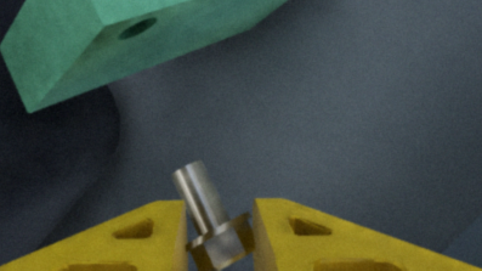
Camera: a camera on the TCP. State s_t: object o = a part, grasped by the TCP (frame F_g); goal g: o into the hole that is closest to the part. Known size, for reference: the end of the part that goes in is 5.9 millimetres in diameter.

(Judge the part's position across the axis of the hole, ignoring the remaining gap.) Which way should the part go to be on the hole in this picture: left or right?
right
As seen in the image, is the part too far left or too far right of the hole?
Too far left
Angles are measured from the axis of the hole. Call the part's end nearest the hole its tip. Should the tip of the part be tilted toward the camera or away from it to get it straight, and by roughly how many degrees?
Toward the camera, 7.7°
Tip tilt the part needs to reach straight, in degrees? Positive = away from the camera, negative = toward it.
-7.7°
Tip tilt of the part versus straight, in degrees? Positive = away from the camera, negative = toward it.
+7.7°
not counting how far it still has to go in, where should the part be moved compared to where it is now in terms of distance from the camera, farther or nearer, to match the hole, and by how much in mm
nearer, 3 mm
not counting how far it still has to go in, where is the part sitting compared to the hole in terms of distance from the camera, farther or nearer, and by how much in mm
farther, 3 mm
